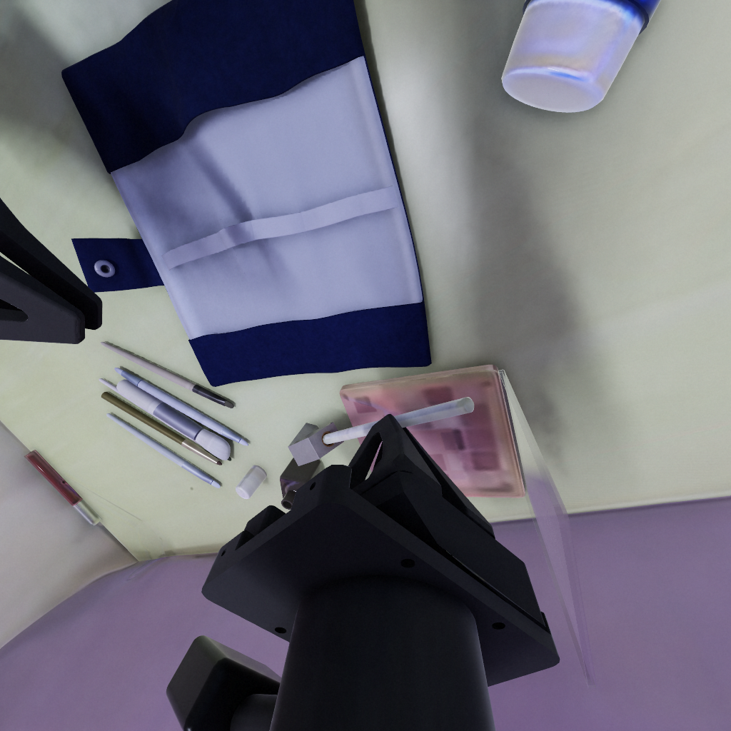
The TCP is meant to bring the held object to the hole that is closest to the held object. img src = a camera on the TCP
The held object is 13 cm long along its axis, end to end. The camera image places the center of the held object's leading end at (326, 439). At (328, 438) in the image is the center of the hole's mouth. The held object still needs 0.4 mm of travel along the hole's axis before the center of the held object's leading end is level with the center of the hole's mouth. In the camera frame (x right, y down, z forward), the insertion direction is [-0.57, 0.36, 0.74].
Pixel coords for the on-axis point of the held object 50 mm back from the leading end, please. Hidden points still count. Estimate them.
(366, 429)
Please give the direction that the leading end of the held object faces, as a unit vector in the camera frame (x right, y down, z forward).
[-0.58, 0.28, 0.77]
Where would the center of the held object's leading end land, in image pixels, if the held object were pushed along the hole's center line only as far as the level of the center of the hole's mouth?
(326, 439)
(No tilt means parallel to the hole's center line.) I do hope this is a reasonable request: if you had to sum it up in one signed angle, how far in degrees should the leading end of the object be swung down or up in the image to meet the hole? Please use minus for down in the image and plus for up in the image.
-4°
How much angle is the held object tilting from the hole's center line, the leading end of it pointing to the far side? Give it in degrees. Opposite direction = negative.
1
